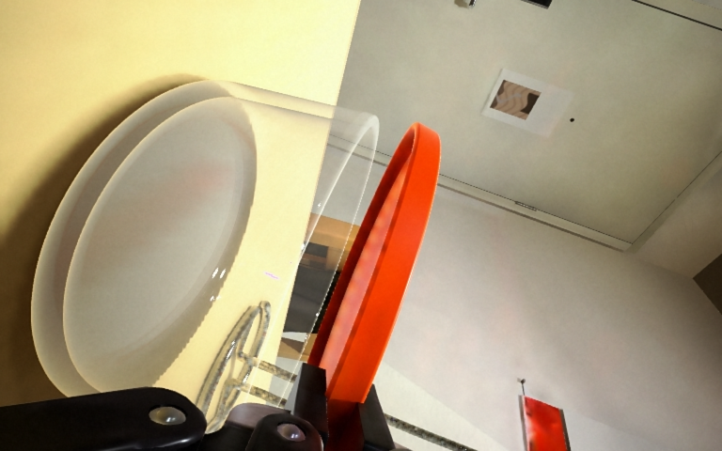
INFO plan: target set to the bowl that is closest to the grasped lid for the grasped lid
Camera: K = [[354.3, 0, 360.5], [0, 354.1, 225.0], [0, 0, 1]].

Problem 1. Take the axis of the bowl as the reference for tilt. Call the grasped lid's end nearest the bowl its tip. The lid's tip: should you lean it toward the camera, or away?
away
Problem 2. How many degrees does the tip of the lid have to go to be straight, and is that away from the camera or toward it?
5°, away from the camera
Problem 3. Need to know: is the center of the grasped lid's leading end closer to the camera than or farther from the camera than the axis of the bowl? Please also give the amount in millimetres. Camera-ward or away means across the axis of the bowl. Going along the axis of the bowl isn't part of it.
Can't tell exactly from this view: probably between 2.0 mm closer and 18.0 mm farther. I'd look again from closer, or from another side.
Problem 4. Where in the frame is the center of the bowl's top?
(318,286)
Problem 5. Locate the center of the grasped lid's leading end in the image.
(342,289)
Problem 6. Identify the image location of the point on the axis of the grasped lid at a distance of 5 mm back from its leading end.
(352,293)
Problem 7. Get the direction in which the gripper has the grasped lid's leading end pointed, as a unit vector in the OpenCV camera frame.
[-0.93, -0.38, -0.05]
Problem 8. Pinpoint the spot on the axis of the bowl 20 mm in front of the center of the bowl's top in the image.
(361,303)
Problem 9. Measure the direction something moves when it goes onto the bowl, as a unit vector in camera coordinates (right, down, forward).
[-0.93, -0.36, 0.04]
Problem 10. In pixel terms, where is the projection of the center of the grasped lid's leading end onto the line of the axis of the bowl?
(340,295)
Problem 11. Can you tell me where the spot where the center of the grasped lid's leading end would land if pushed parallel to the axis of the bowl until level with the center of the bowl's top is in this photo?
(322,281)
